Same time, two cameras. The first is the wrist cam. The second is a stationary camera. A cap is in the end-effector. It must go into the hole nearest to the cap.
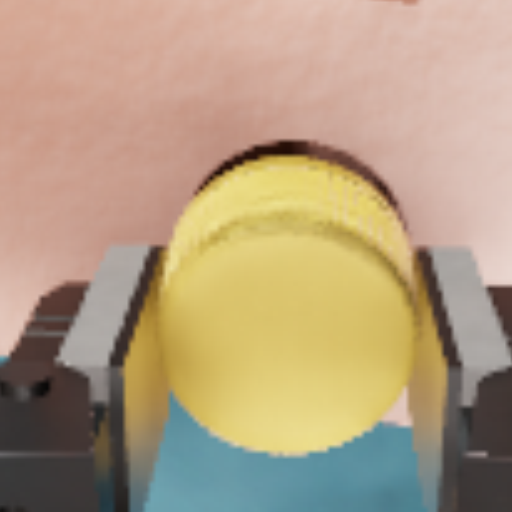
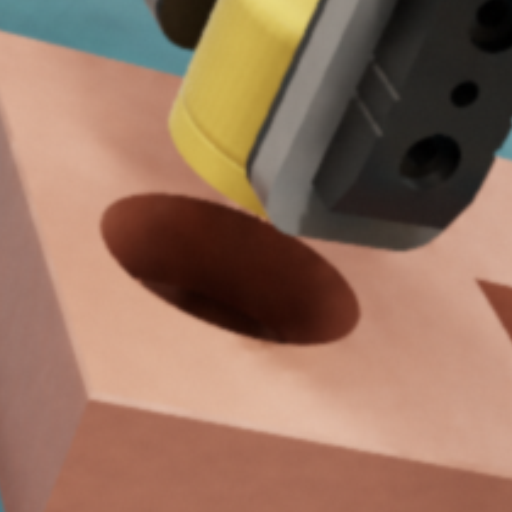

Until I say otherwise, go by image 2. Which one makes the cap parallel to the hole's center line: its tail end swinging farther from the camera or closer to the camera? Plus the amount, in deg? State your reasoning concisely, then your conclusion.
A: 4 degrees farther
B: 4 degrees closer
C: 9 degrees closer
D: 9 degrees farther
Leading end at (297, 163)
10 mm back along its center line: (330, 88)
If it were straight, that would be at (330, 85)
The difference has a component of 2.3 px closer to the camera
At about 3.1 px/mm, that's 2.3 / 3.1 = 0.7 mm
Its tail end leans asin(0.7 / 10) = 4° that way, so its leading end points farther from the camera
Final answer: A

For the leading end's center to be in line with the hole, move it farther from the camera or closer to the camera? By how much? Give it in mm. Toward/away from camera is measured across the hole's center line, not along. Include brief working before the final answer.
Image 2: leading end at (297, 163), hole at (231, 266)
Image 1: leading end at (289, 273), hole at (294, 253)
Let g be the gap along the axis, d the offset away from image 2's camera, and s the offset to the right in image 2
s ≈ 2.3 mm
In image 2 it looks 13.5 mm out along the axis: 0.91 g + 0.42 d = 13.5
In image 1 it looks -0.1 mm across the axis (right is positive): -0.94 d + 0.35 s = -0.1
Solving: g = 14.4 mm, d = 1.0 mm
Final answer: closer, 1.0 mm

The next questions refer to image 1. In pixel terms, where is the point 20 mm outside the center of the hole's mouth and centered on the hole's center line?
(282, 309)

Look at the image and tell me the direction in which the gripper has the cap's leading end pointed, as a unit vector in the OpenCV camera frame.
[0.04, -0.21, 0.98]

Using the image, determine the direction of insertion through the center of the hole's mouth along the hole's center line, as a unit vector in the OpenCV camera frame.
[0.11, -0.18, 0.98]

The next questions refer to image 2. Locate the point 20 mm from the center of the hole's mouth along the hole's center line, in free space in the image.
(295, 114)

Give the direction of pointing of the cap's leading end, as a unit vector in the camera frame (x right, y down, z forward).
[-0.36, 0.77, 0.52]

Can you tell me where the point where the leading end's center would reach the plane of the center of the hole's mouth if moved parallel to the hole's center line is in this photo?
(252, 271)

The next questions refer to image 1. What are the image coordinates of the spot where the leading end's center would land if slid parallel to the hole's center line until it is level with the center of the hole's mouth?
(297, 235)

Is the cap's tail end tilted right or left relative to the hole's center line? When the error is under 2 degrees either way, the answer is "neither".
right

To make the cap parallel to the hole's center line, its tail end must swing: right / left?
left
